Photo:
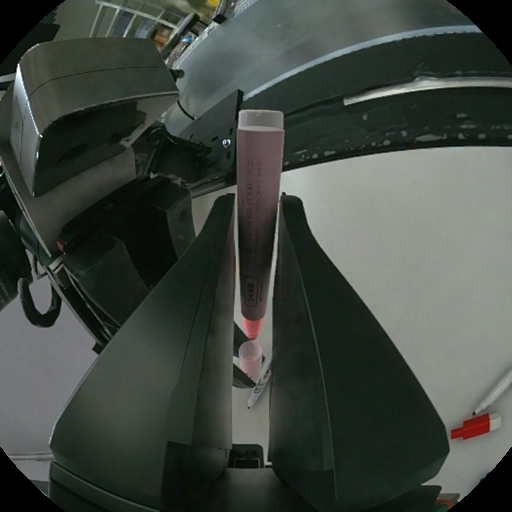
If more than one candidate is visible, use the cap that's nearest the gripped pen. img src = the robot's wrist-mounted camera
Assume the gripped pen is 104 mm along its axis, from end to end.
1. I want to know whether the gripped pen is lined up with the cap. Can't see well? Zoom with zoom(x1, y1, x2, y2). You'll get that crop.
zoom(200, 280, 300, 380)
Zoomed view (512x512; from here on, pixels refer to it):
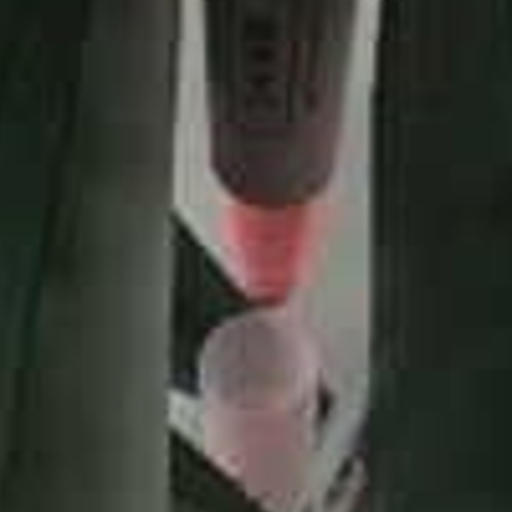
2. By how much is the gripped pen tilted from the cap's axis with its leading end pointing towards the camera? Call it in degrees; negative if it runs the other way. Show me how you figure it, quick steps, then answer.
If it were straight, the gripped pen would be seen about 27° from end-on
It's seen about 29° from end-on
Its back end leans 29 - 27 = 2° further from the camera, so its leading end points nearer to the camera
Answer: 2
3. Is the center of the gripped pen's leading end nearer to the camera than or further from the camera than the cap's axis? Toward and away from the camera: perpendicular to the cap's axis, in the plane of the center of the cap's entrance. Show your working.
Leading end at [267, 305], cap at [259, 365]
Gap along the axis ≈ 3.2 mm
Pushed straight in, it lands at [266, 318]
Its miss has a component of 46.5 px further from the camera
Scale that way ≈ 8.29 px/mm
Offset = 46.5 / 8.29 = 5.6 mm
Answer: Further
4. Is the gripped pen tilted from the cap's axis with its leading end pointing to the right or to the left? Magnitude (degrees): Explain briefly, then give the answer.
Leading end at [267, 305]
30 mm back along its center line: [273, 134]
If it were straight, that would be at [270, 141]
The difference has a component of 2.9 px to the right
At about 11.89 px/mm, that's 2.9 / 11.89 = 0.2 mm
Its back end leans asin(0.2 / 30) = 0° that way
Answer: 0 degrees
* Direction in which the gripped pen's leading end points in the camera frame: [-0.03, 0.77, 0.64]
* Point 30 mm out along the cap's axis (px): [261, 218]
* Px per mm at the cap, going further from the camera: 8.5
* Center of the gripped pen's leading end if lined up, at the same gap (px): [259, 352]
